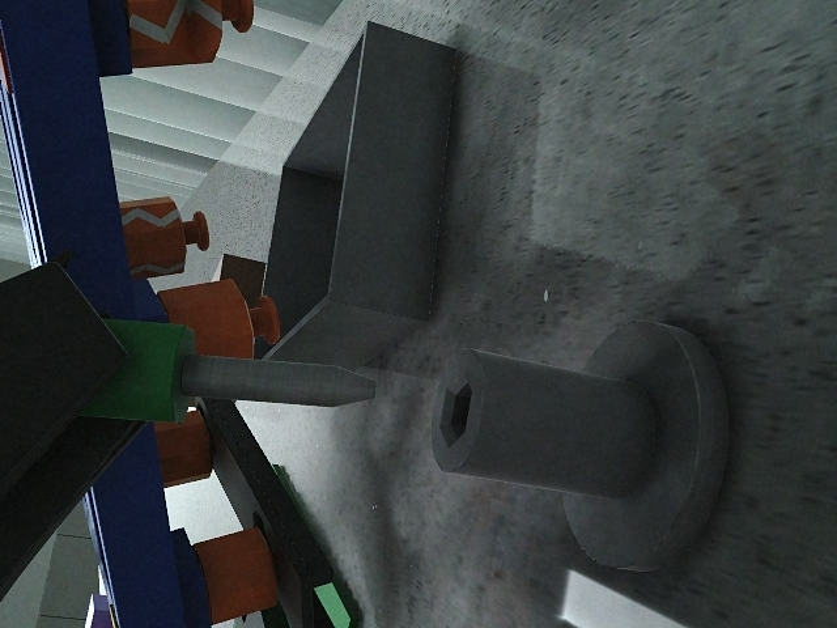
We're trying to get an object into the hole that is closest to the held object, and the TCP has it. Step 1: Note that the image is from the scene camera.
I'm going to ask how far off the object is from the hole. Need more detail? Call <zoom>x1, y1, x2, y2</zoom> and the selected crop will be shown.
<zoom>210, 238, 600, 628</zoom>
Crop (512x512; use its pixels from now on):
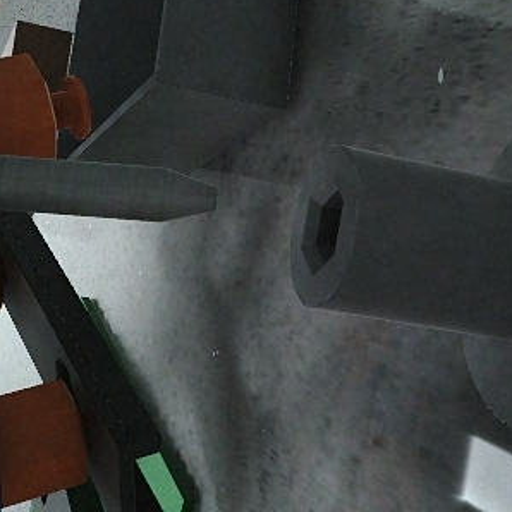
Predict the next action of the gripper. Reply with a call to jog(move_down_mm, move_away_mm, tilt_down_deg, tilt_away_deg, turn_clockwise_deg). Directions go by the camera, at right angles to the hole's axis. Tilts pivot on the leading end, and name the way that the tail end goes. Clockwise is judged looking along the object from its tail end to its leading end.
jog(0.8, 1.8, -6, -19, 0)
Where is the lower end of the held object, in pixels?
(217, 199)
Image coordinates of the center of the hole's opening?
(321, 225)
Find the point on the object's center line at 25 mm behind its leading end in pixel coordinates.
(21, 183)
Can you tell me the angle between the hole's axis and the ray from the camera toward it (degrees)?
68°
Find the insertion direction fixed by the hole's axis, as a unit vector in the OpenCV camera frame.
[0.92, 0.20, 0.32]
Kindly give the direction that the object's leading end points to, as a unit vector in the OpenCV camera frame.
[1.00, 0.08, 0.02]
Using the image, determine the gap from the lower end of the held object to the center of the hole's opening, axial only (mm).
15.5 mm
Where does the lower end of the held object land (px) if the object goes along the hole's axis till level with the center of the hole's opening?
(327, 220)
